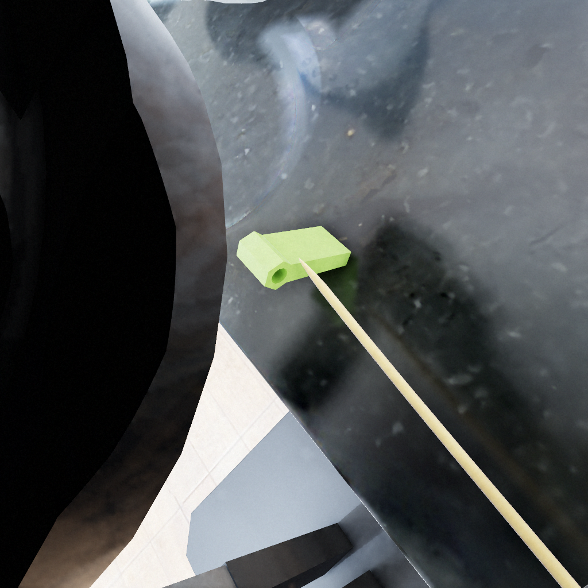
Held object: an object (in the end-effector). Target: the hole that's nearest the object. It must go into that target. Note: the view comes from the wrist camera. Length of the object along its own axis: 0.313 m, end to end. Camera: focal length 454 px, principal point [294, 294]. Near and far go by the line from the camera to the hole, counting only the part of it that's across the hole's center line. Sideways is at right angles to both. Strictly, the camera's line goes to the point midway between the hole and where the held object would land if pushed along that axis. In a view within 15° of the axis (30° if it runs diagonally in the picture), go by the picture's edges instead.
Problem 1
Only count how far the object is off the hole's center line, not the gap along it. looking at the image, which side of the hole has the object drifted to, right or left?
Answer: right

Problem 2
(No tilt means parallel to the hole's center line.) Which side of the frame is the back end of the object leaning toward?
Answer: Left

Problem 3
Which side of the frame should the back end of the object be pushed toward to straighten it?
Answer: Right

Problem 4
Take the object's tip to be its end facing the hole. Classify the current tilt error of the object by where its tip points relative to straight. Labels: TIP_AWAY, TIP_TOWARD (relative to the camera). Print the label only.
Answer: TIP_AWAY

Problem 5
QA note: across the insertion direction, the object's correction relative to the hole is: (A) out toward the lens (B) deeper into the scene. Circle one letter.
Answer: B
